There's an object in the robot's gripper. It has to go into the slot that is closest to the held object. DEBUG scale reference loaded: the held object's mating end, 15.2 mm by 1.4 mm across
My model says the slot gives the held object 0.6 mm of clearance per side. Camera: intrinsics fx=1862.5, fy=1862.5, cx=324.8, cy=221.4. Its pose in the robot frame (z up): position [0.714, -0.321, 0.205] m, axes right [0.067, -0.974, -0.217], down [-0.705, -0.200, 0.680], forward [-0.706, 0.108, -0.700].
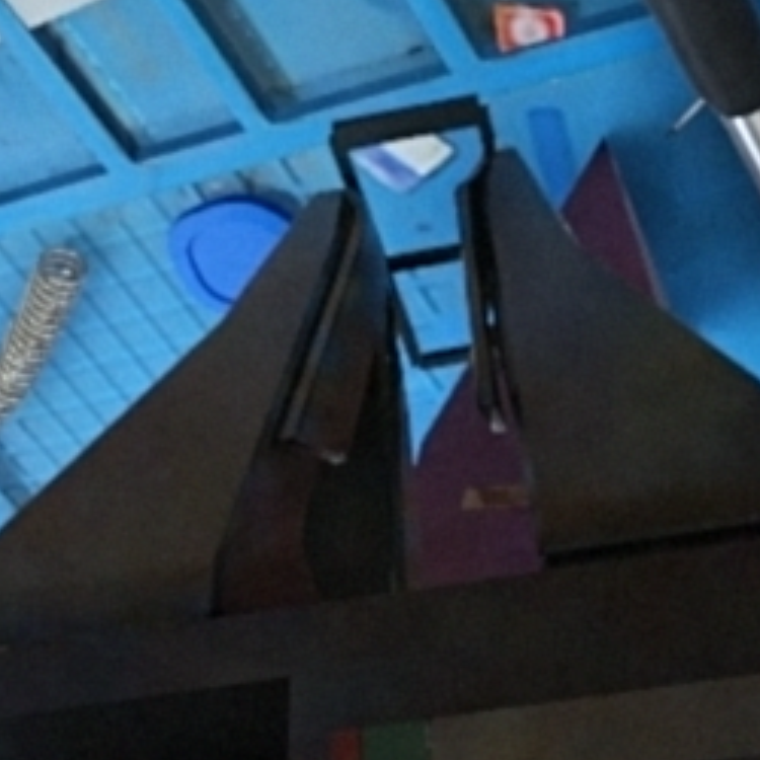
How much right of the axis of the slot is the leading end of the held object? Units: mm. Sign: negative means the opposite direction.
0.3
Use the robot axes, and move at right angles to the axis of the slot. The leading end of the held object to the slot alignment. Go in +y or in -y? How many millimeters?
+y, 2.1 mm
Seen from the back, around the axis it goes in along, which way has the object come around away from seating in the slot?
Counterclockwise
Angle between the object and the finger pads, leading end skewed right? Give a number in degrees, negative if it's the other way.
1
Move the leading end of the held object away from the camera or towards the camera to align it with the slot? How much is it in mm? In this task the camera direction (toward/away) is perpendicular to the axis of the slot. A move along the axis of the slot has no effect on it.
Away, 4.6 mm
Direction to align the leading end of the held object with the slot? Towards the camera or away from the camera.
Away
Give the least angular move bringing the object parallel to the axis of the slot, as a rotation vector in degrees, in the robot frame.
[1, -3, 7]
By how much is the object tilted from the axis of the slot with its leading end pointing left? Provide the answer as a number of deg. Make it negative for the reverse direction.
7
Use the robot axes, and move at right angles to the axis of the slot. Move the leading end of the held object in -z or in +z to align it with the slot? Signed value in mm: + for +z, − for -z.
-3.9
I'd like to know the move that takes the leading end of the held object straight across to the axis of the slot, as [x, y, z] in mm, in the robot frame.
[-1.0, 2.1, -3.9]
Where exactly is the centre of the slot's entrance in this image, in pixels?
(539,494)
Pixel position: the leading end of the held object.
(476,357)
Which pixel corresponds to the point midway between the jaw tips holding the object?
(439,234)
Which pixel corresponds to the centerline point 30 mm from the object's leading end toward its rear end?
(412,133)
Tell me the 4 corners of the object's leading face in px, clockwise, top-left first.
(412,363), (541,341), (542,350), (412,372)
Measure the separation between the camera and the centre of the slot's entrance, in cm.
22.2 cm
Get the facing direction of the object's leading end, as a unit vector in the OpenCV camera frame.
[0.25, 0.76, 0.59]
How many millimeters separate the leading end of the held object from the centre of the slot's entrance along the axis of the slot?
27.5 mm
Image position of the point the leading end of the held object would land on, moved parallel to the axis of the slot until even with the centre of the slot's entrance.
(554,519)
